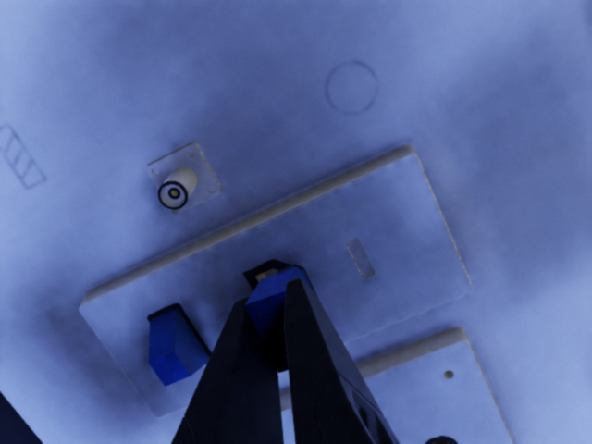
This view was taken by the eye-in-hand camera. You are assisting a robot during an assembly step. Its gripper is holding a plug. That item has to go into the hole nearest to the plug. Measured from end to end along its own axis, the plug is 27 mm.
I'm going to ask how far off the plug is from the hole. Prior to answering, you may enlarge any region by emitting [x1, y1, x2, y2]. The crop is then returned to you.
[230, 210, 390, 370]
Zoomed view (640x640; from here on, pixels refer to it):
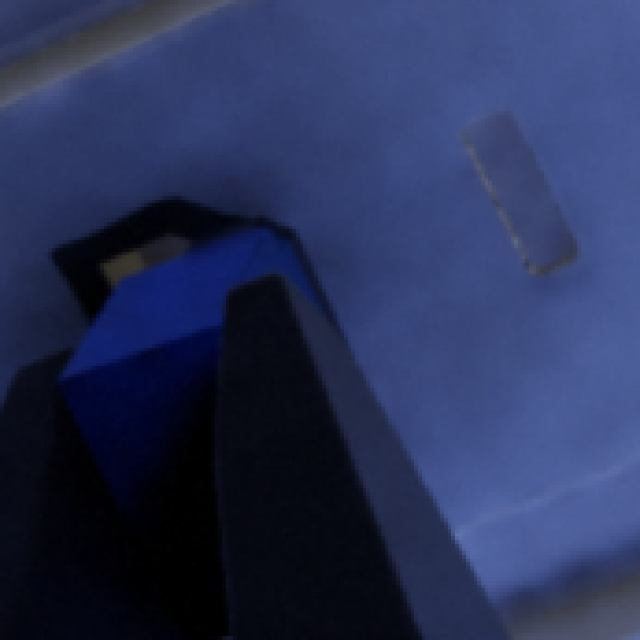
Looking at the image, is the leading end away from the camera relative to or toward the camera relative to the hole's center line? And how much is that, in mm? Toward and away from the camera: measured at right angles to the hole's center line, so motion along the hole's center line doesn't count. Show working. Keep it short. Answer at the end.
Leading end at [282, 319], hole at [204, 339]
Gap along the axis ≈ 4.4 mm
Pushed straight in, it lands at [283, 292]
Its miss has a component of 50.9 px toward the camera
Scale that way ≈ 11.32 px/mm
Offset = 50.9 / 11.32 = 4.5 mm
=> toward, 4.5 mm
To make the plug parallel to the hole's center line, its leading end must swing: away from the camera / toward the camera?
toward
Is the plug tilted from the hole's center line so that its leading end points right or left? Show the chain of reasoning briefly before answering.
Leading end at [282, 319]
20 mm back along its center line: [226, 443]
If it were straight, that would be at [281, 460]
The difference has a component of 55.9 px left
At about 14.77 px/mm, that's 55.9 / 14.77 = 3.8 mm
Its rear end leans asin(3.8 / 20) = 11° that way, so its leading end points right
=> right
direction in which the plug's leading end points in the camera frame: [0.20, -0.31, 0.93]
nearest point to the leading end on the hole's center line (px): [202, 367]
